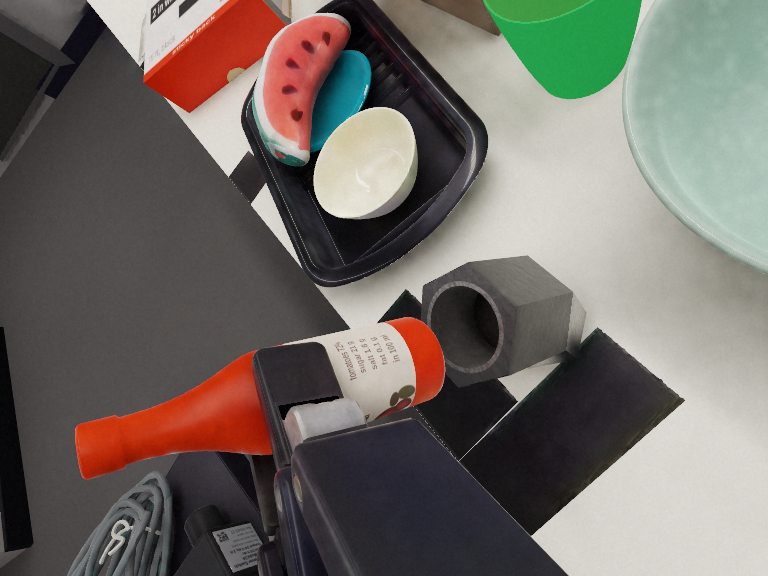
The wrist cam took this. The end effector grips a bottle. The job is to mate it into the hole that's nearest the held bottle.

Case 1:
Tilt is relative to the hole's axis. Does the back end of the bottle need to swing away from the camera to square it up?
No
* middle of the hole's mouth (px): (462, 327)
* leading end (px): (422, 356)
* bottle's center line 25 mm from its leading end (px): (365, 372)
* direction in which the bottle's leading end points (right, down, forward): [0.84, -0.15, 0.52]
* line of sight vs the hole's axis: 39°
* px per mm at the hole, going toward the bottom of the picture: 2.4
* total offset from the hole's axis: 6.8 mm
